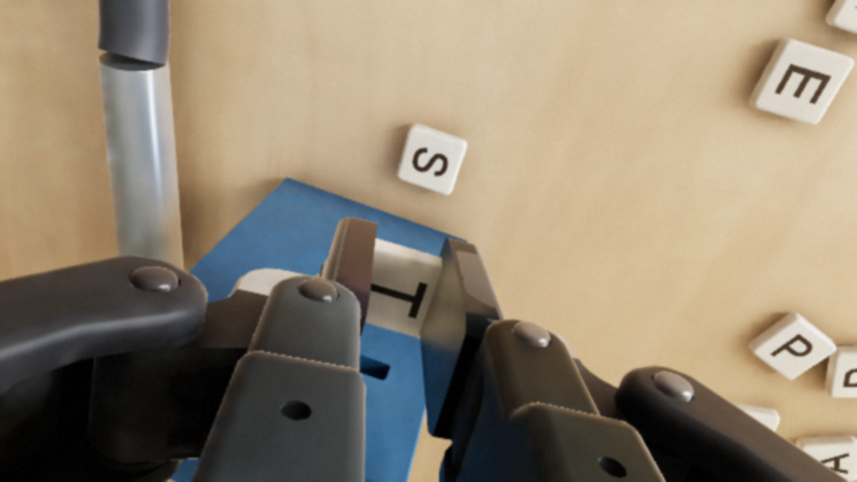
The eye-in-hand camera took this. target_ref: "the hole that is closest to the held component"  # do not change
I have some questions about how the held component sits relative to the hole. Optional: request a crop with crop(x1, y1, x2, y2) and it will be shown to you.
crop(210, 222, 470, 482)
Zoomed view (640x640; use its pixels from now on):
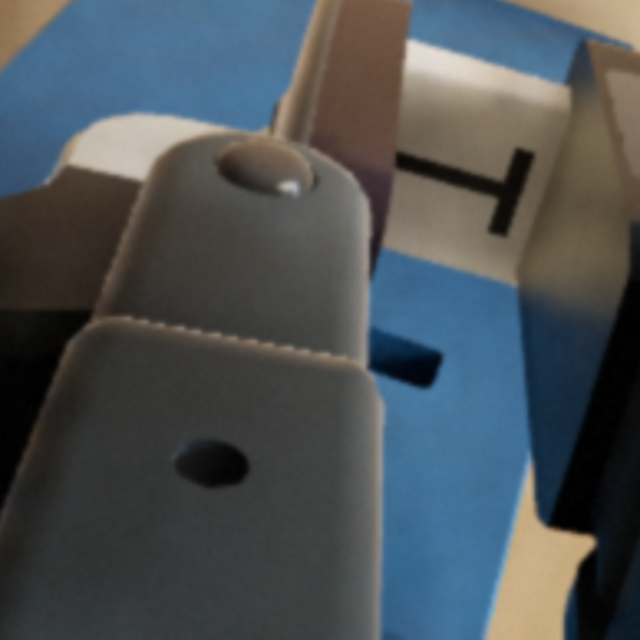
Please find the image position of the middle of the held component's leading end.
(431, 251)
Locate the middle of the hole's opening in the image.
(337, 336)
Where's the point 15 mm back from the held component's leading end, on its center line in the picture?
(474, 112)
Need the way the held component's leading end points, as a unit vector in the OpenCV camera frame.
[-0.27, 0.83, 0.49]
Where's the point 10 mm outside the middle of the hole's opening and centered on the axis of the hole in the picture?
(360, 257)
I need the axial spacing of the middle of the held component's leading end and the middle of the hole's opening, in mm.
16.1 mm
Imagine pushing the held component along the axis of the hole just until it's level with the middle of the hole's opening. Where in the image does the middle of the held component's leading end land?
(388, 382)
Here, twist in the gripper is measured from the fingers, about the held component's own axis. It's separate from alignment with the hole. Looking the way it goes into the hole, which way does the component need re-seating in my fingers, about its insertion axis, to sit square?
Counterclockwise
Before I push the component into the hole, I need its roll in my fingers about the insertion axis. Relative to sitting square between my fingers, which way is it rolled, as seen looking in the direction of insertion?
Clockwise
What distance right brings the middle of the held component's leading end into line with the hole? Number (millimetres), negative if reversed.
-5.9
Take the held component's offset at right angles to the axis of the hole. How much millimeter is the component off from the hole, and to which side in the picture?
5.9 mm to the right
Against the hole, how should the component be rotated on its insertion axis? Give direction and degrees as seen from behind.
Clockwise 4.5°
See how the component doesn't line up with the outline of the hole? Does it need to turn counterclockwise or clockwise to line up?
clockwise
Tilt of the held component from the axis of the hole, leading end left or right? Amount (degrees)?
Right, 0.7 degrees
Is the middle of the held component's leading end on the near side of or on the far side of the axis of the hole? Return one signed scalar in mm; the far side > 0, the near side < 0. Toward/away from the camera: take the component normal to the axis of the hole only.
-3.9
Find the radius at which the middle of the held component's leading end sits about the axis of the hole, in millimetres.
7.1 mm
